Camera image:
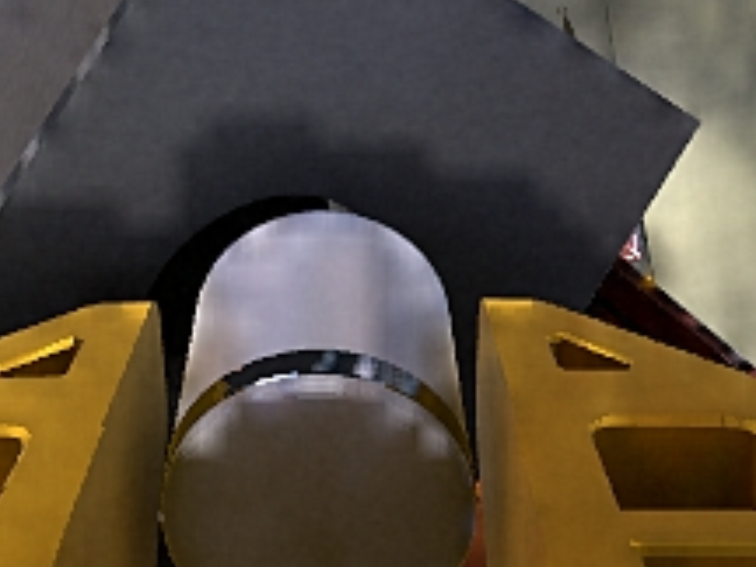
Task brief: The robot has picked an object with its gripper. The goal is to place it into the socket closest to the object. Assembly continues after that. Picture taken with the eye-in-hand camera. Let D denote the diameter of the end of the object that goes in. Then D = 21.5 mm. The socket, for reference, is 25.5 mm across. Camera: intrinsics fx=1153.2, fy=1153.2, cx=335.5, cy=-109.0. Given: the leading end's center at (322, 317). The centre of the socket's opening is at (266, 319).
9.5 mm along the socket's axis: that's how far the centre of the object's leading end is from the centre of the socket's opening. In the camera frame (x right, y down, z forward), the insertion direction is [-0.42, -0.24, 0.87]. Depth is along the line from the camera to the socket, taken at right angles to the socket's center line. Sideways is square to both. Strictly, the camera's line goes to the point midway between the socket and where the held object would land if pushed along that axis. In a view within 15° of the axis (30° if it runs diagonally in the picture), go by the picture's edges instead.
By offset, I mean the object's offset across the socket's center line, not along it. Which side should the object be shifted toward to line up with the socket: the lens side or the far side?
the far side
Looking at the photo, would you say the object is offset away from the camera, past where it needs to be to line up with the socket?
No
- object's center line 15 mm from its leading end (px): (320, 446)
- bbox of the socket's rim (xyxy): [134, 194, 386, 439]
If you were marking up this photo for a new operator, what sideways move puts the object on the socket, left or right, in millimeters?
Left, 4.1 mm
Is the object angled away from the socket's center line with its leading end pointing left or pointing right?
right
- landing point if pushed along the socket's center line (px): (280, 260)
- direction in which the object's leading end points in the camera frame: [0.00, -0.28, 0.96]
